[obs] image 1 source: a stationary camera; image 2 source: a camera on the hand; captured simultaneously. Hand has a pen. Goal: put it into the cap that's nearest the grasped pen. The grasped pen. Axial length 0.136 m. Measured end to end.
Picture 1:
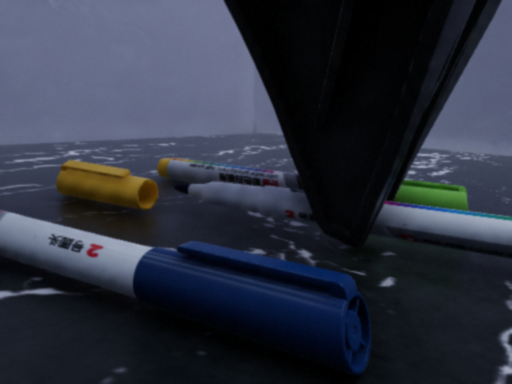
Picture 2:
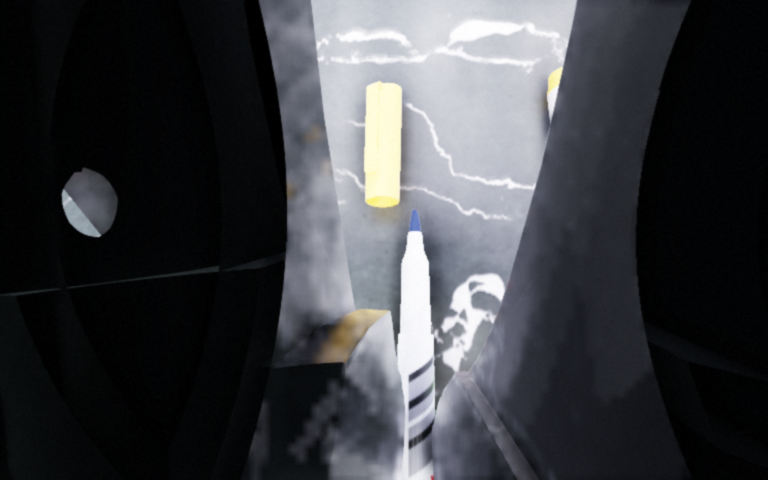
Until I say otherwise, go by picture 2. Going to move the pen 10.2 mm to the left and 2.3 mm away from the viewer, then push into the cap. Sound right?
Yes. It's already straight, so go ahead.
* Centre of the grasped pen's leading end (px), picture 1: [174, 187]
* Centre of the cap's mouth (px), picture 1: [148, 194]
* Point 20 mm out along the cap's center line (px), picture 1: [194, 203]
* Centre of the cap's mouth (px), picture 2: [382, 202]
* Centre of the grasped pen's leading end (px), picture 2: [414, 209]
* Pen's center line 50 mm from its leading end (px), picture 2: [415, 384]
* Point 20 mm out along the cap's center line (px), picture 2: [381, 264]
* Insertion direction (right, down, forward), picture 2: [0.02, -0.97, 0.22]
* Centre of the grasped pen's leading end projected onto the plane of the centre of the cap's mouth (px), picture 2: [414, 199]
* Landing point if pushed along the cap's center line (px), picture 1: [167, 185]
